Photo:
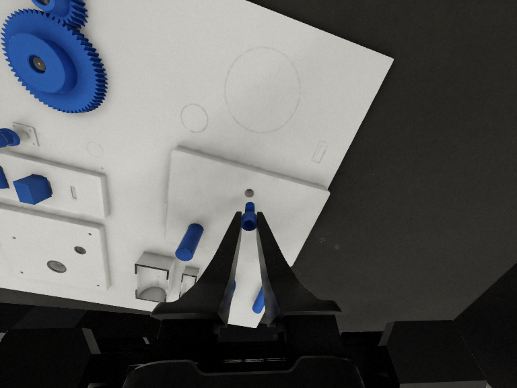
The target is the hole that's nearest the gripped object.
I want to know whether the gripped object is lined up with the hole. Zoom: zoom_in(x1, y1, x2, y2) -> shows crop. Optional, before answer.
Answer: zoom_in(210, 170, 310, 270)
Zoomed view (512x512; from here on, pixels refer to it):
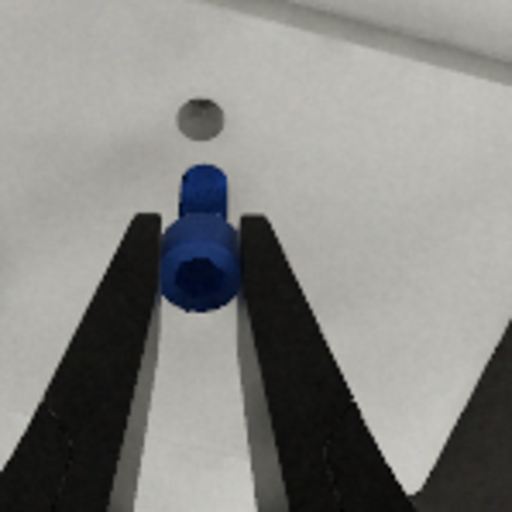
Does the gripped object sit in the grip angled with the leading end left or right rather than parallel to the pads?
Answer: Right
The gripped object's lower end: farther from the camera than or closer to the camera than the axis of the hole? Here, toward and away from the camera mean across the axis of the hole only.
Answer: Farther
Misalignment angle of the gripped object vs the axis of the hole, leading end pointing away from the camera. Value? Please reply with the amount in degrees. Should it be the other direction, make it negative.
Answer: 2
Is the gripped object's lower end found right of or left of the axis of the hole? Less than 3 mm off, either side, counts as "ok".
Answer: ok
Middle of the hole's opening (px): x=200, y=120
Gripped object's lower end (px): x=204, y=182
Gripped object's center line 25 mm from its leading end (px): x=199, y=264
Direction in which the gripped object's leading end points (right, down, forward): [-0.01, -0.43, 0.90]
